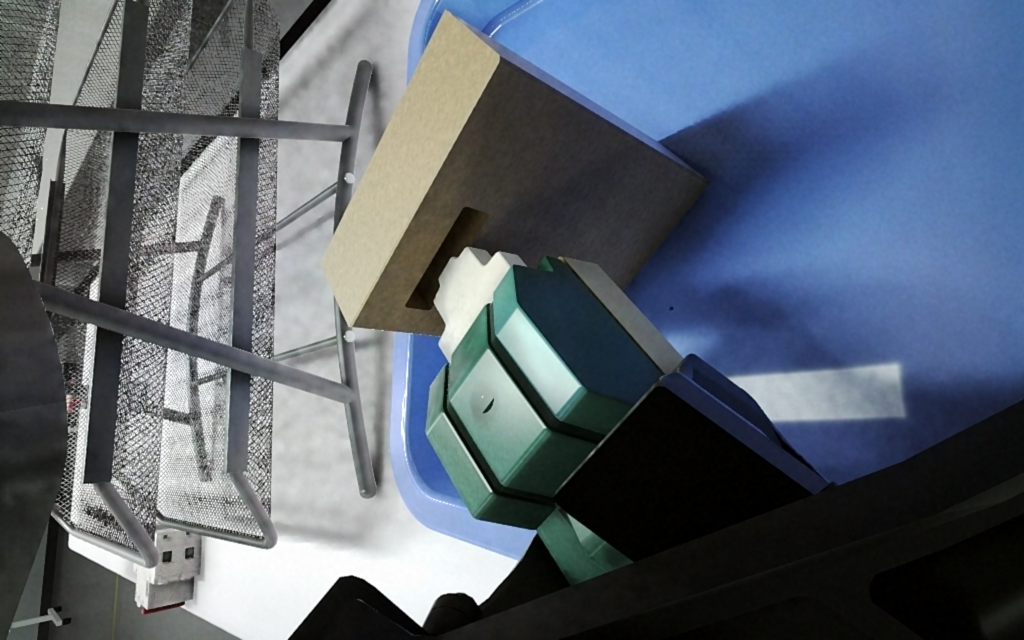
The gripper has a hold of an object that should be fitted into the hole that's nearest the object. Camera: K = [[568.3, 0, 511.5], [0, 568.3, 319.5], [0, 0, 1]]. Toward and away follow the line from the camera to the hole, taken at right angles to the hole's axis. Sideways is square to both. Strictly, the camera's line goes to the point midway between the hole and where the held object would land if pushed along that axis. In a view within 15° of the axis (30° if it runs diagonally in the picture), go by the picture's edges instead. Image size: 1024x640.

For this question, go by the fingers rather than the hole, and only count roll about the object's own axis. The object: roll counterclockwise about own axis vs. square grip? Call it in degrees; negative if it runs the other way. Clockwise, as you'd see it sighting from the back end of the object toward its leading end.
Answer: 0
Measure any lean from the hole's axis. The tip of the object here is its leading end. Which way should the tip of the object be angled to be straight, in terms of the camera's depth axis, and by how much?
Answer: Away from the camera, 2°
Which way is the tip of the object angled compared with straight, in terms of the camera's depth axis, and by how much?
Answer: Toward the camera, 2°
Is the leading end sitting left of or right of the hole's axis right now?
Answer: Right
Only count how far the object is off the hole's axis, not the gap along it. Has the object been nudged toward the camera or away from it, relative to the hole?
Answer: Away from it
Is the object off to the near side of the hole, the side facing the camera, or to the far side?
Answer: far
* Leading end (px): (454, 268)
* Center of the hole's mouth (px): (446, 261)
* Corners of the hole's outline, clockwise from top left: (464, 205), (490, 214), (430, 310), (403, 307)
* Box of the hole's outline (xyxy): [403, 205, 490, 310]
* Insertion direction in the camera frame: [-0.48, -0.66, 0.57]
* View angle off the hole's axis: 46°
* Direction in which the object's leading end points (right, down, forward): [-0.50, -0.68, 0.54]
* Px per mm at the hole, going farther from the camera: 2.5
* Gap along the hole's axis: 1 mm
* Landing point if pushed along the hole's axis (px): (452, 266)
